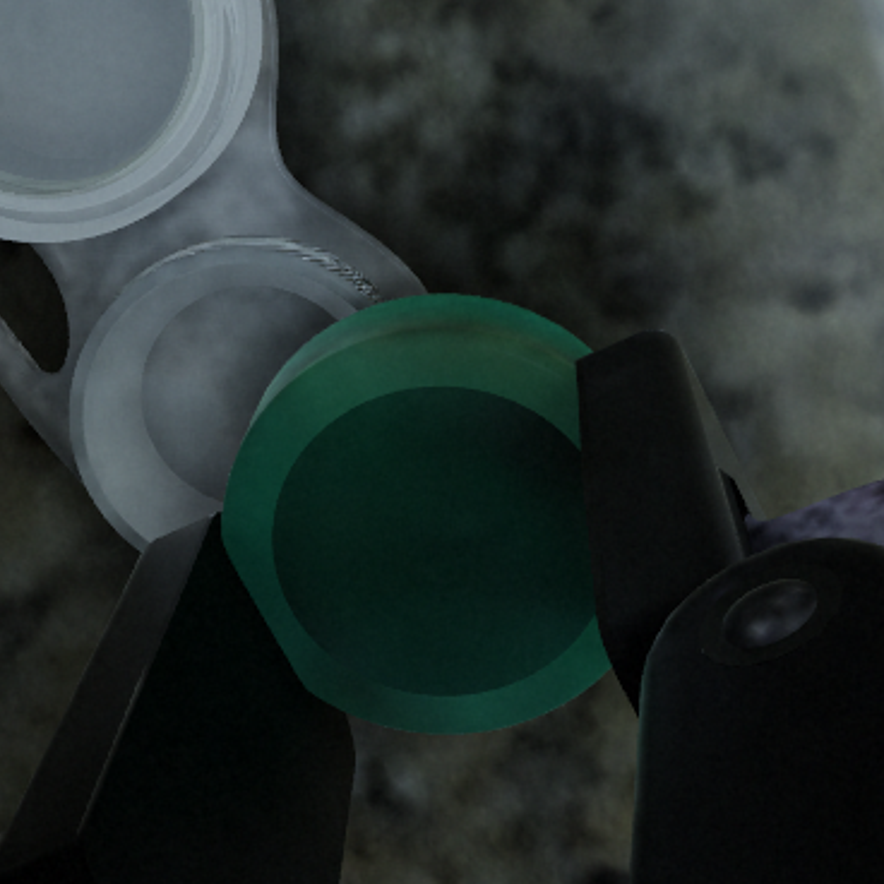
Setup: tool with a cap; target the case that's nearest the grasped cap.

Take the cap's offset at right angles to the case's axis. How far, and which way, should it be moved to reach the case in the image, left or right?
16.1 mm left

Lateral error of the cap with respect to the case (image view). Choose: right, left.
Right

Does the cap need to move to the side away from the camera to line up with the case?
No

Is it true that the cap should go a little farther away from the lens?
No

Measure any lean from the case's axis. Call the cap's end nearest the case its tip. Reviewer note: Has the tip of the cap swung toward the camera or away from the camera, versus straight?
The tip has swung 6° toward the camera.

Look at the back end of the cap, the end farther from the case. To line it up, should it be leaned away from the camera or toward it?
Toward it
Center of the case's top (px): [243, 422]
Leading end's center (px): [446, 487]
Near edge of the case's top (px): [281, 252]
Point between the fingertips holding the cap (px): [469, 560]
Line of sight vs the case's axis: 19°
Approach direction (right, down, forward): [0.00, -0.16, 0.99]
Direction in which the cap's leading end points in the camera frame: [0.03, -0.26, 0.97]
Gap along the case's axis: 2.4 mm
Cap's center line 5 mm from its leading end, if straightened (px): [446, 511]
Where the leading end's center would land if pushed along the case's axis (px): [446, 476]
